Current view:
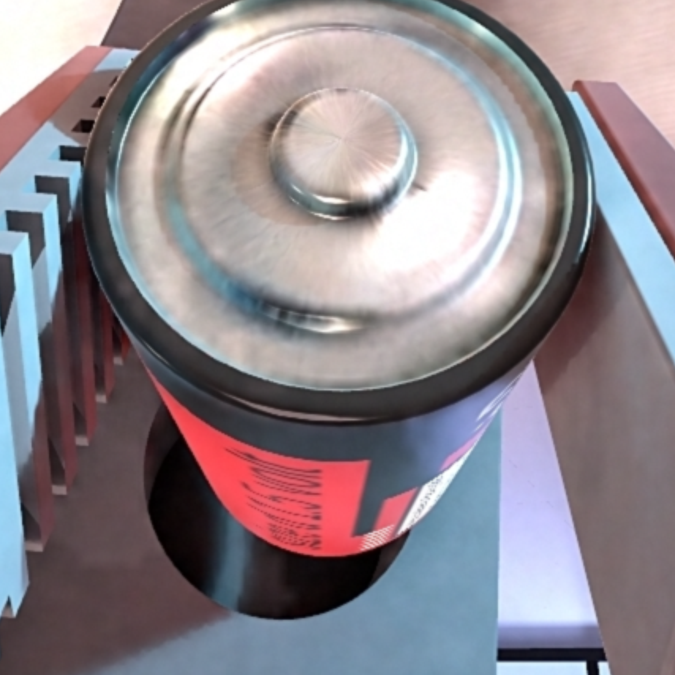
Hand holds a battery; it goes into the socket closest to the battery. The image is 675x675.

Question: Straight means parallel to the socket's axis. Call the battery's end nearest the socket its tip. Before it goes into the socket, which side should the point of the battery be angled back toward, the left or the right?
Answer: It should be angled back toward the left.
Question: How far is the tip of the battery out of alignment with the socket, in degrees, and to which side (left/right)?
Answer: 5 degrees, right
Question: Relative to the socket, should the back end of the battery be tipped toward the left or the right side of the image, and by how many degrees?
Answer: Toward the right side, 5 degrees
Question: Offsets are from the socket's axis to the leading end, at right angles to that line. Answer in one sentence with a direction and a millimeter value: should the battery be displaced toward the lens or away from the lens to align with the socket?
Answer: It should be displaced 6.0 mm toward the lens.
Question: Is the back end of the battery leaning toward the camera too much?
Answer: Yes
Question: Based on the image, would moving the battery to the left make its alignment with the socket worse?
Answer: No
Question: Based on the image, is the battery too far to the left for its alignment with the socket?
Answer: No
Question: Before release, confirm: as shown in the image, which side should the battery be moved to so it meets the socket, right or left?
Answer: Left
